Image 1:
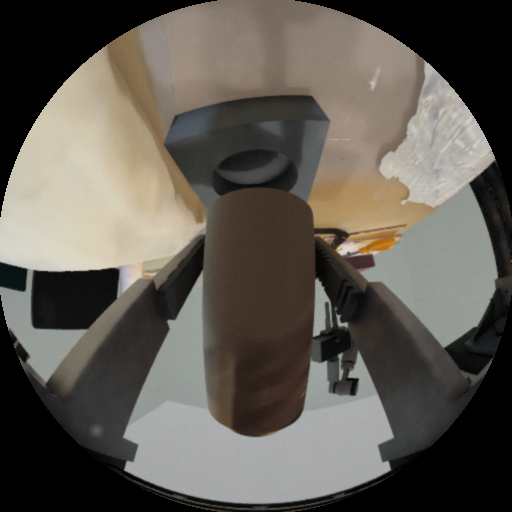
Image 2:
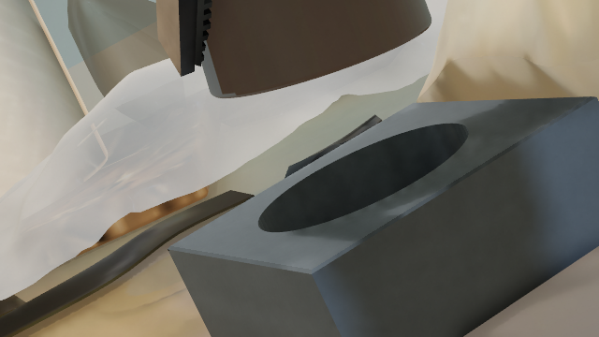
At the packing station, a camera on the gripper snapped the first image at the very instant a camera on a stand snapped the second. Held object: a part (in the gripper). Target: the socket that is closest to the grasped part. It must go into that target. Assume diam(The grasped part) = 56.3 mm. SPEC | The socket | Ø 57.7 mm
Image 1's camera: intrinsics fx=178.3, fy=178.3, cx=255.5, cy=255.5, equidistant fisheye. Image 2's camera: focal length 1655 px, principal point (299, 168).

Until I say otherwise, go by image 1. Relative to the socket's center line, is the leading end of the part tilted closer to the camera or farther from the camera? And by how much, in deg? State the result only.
Farther, 1°

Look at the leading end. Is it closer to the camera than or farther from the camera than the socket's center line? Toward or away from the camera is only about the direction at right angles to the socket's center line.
Closer

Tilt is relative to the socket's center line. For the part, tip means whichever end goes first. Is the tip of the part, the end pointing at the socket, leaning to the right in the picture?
Yes

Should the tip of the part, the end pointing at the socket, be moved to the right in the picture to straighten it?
No
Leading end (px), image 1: (260, 217)
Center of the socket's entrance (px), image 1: (255, 181)
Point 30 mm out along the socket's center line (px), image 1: (259, 221)
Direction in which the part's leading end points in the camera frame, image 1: [0.02, -0.96, 0.27]
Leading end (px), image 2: (322, 60)
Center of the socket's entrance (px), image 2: (362, 176)
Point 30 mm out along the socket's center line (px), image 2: (312, 69)
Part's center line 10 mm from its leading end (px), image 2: (309, 21)
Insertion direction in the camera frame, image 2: [0.42, 0.88, 0.22]
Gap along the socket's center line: 32 mm
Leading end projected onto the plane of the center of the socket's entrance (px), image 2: (376, 178)
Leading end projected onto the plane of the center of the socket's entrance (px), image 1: (254, 173)

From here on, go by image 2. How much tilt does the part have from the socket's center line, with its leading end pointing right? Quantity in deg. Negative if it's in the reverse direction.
-6

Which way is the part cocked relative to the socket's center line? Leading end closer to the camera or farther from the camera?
Closer

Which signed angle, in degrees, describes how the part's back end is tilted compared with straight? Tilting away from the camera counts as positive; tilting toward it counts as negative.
+2°
